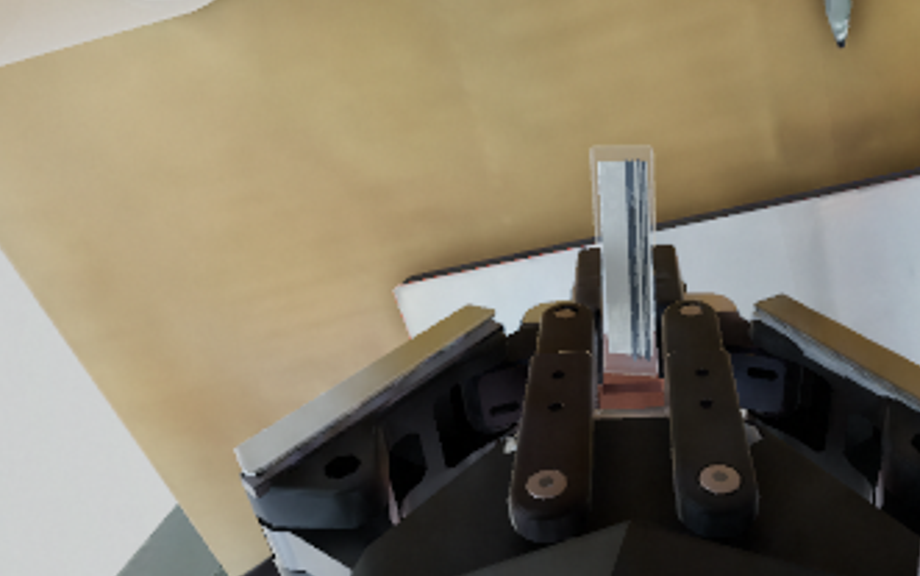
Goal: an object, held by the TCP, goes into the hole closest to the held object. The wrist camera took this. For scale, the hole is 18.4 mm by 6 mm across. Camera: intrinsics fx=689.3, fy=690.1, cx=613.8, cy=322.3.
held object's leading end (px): (631, 372)
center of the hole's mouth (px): (632, 387)
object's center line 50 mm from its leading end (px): (624, 210)
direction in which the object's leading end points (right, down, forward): [0.05, 0.90, 0.43]

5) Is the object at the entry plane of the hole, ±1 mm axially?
no
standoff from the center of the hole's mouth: 4.2 mm
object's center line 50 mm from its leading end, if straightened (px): (625, 211)
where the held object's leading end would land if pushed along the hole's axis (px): (631, 384)

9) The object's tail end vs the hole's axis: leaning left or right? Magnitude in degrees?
0 deg

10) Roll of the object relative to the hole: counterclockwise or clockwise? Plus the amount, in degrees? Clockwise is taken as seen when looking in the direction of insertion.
clockwise, 12 deg

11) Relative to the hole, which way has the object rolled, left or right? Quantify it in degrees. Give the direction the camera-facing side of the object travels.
left, 12 deg

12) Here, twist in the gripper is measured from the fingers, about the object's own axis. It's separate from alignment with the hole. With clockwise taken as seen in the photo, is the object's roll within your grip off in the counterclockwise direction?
No

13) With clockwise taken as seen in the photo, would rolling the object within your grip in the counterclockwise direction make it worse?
No

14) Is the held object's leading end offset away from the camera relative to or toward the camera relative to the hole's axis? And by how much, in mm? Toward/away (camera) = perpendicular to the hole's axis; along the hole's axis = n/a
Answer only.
away, 2.1 mm
